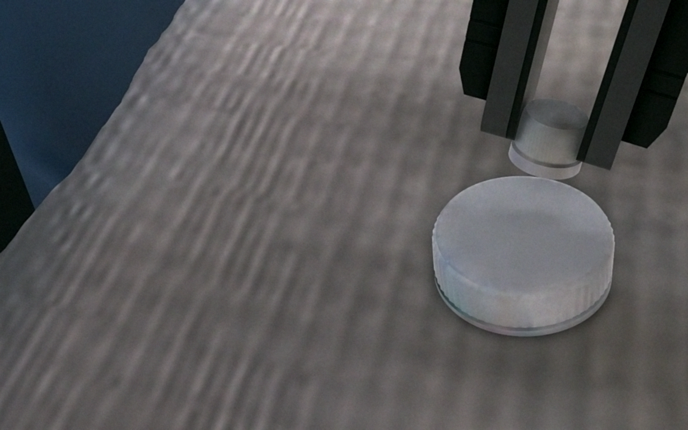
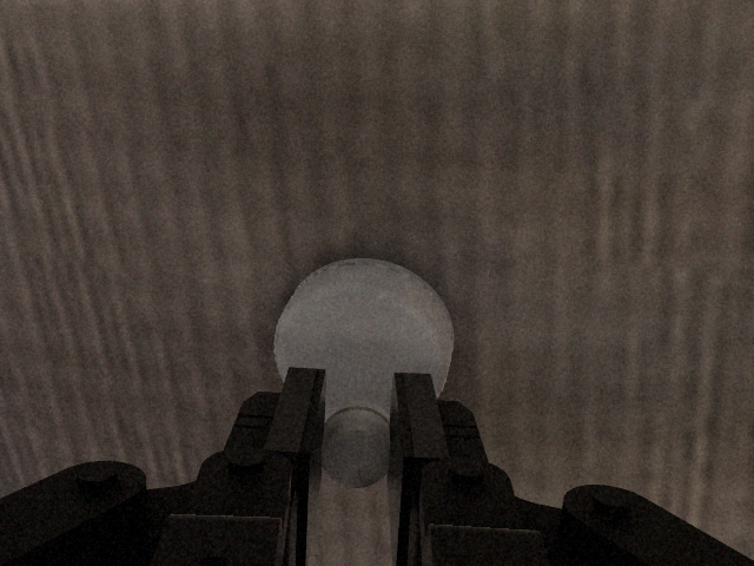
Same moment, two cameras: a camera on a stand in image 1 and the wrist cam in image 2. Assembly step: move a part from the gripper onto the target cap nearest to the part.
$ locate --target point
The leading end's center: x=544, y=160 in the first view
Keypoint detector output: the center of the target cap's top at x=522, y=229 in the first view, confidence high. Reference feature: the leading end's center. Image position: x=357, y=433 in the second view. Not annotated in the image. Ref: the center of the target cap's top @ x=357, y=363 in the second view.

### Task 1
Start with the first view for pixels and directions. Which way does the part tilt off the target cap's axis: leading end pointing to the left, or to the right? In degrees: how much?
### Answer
left, 11°
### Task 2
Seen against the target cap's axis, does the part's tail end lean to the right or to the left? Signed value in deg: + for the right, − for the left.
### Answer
11
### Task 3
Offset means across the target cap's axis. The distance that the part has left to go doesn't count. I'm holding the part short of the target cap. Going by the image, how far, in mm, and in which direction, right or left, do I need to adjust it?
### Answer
4.0 mm, left
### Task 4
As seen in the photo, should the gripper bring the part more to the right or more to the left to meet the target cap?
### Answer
It should bring it more to the left.
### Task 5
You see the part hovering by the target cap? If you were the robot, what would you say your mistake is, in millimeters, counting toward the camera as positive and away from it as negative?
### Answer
+2.7 mm
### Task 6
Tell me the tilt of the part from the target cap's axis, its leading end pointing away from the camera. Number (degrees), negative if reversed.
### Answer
-8
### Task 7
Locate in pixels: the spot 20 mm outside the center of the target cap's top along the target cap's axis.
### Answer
x=524, y=154
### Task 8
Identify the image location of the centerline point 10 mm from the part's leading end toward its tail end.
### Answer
x=556, y=115
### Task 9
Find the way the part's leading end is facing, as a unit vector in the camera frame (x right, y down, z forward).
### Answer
[-0.12, 0.81, 0.57]
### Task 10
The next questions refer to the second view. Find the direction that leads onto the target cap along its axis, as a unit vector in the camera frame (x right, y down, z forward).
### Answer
[0.18, -0.45, 0.87]
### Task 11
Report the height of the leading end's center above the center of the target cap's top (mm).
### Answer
21.0 mm
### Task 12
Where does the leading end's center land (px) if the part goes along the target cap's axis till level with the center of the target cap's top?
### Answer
x=377, y=373
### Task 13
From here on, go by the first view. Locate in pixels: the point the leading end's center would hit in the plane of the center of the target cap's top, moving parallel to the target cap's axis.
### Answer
x=540, y=238
